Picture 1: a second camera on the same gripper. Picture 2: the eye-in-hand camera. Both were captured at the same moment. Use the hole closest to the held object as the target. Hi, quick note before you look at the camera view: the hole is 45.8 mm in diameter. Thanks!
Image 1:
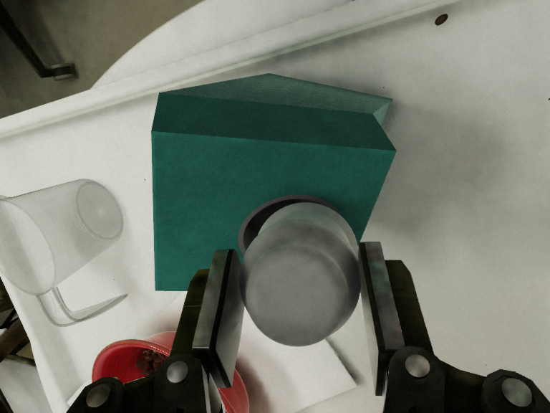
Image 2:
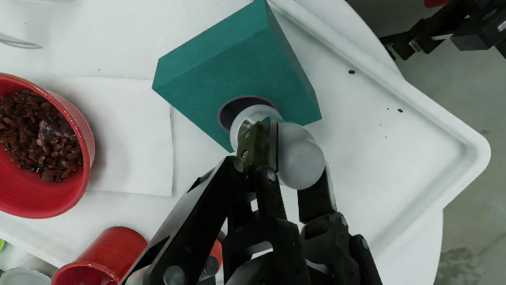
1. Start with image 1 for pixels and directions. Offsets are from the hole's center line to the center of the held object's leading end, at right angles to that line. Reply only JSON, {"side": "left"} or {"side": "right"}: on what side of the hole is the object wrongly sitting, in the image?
{"side": "right"}
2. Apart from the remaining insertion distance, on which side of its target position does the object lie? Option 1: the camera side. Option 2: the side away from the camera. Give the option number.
1
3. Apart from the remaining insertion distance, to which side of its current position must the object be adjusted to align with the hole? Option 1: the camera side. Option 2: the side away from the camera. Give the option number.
2
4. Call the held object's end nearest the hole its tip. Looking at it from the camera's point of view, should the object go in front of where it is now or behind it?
behind
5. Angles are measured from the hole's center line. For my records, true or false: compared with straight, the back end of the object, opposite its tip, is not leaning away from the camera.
True
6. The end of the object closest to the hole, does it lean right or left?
It leans right.
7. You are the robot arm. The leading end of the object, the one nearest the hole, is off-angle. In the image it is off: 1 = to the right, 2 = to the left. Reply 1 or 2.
1
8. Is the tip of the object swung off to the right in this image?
Yes.
